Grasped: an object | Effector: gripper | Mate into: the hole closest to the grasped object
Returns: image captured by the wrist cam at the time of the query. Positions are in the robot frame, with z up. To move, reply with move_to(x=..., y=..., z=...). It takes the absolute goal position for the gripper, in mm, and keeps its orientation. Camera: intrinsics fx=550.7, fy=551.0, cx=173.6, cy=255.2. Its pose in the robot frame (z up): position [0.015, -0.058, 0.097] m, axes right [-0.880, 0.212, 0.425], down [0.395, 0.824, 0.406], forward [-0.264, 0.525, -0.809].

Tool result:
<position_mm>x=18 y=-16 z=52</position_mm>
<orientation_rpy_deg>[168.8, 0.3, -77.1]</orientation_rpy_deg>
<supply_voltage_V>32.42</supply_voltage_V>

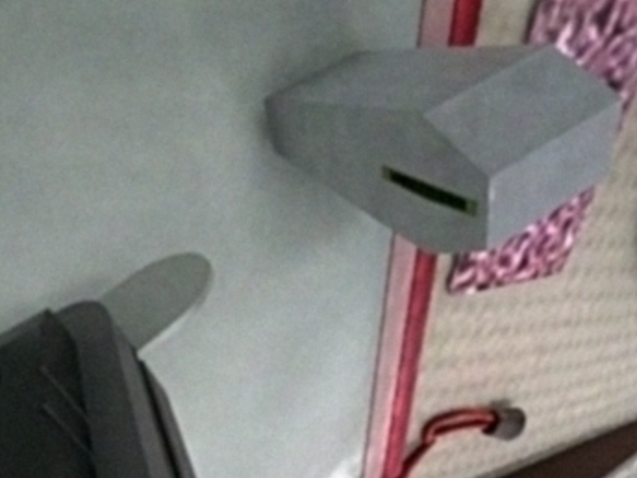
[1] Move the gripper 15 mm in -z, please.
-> move_to(x=18, y=-16, z=37)
